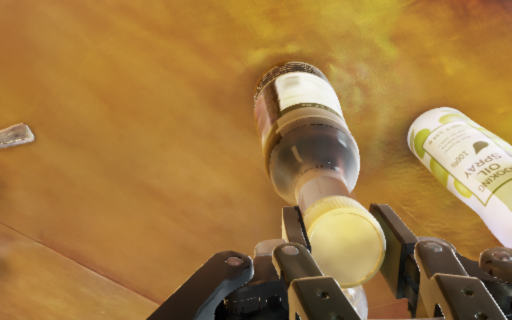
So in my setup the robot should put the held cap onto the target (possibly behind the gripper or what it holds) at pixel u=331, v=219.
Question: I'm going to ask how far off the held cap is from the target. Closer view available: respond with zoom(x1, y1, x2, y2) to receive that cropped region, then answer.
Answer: zoom(250, 150, 400, 300)
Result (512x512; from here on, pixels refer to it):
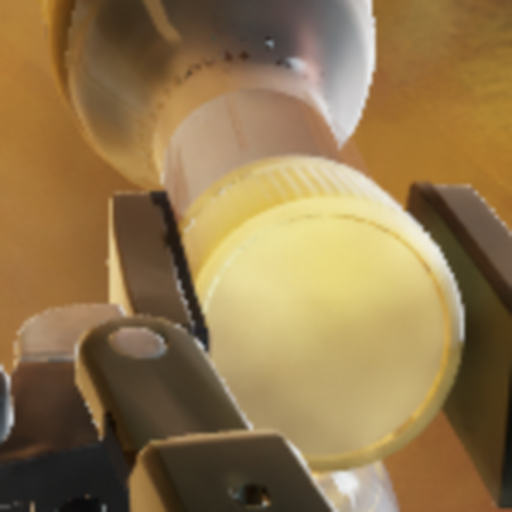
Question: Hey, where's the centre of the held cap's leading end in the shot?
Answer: (290, 286)
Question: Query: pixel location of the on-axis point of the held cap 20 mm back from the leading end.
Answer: (324, 340)
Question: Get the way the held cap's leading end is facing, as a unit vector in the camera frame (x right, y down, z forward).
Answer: [0.02, -0.11, 0.99]
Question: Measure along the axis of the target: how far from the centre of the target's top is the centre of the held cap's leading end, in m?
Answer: 0.0070 m
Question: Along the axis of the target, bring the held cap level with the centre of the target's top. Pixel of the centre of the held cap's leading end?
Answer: (280, 254)
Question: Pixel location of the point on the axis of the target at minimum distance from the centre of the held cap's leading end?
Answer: (288, 267)
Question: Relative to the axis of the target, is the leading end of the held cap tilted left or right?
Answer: left
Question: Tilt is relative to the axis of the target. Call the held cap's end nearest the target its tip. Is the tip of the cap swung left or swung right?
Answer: It's swung left.
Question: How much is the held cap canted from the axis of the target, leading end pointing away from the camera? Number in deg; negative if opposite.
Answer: 18
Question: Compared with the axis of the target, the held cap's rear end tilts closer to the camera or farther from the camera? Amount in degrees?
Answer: closer, 18°
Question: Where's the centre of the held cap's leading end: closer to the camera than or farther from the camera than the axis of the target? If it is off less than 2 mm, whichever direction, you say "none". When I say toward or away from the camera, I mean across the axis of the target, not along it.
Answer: farther
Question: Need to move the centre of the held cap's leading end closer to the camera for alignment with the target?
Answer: yes
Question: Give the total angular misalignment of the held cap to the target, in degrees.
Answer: 18°
